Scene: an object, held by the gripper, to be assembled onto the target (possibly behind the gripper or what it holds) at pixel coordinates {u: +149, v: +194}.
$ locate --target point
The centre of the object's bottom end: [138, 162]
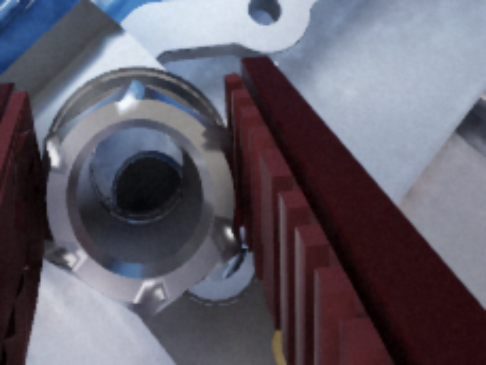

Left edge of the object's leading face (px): [44, 164]
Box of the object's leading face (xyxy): [44, 67, 233, 268]
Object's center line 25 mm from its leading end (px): [139, 195]
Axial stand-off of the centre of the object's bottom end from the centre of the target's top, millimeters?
Unclear when looking along the axis: about 0 to 10 mm. A look from the side would help.
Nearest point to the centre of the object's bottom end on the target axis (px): [146, 195]
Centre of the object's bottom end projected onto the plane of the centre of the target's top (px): [141, 163]
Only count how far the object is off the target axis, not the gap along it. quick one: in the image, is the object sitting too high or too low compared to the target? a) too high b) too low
a
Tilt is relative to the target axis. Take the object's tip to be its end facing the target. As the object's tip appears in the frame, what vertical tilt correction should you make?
Tip tilted down
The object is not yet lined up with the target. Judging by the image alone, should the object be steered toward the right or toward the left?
Toward the right
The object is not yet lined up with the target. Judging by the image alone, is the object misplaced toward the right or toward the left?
Toward the left
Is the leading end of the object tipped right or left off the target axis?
Left
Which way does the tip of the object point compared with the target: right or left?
Left
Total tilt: 11°
